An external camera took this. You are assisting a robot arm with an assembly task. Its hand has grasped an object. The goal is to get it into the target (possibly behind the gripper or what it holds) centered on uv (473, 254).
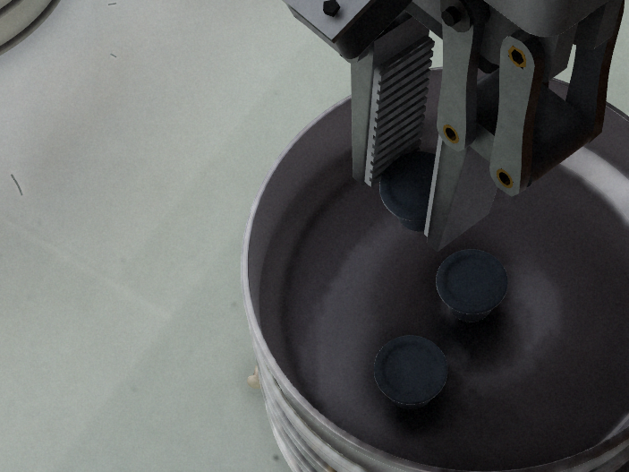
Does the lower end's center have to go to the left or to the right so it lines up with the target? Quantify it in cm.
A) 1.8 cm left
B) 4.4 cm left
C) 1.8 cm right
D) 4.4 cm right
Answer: C
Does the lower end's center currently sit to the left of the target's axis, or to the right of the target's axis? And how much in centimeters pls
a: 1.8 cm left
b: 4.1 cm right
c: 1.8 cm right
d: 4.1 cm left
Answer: a
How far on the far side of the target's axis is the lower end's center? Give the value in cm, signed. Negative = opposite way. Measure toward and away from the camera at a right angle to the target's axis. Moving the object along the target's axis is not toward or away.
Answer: 0.5
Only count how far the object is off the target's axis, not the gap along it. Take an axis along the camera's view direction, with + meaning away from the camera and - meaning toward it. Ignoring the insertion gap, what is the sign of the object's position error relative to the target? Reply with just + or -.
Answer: +
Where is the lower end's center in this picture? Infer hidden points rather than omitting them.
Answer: (421, 210)
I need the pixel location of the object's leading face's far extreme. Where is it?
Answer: (422, 188)
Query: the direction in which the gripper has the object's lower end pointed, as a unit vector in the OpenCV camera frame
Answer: [0.14, 0.48, 0.87]
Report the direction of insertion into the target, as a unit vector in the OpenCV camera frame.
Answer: [0.07, 0.51, 0.86]
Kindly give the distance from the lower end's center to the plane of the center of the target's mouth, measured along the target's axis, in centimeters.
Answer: 1.8 cm
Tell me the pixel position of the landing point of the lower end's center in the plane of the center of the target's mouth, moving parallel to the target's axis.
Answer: (420, 237)
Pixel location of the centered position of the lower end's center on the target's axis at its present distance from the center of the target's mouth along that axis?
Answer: (476, 227)
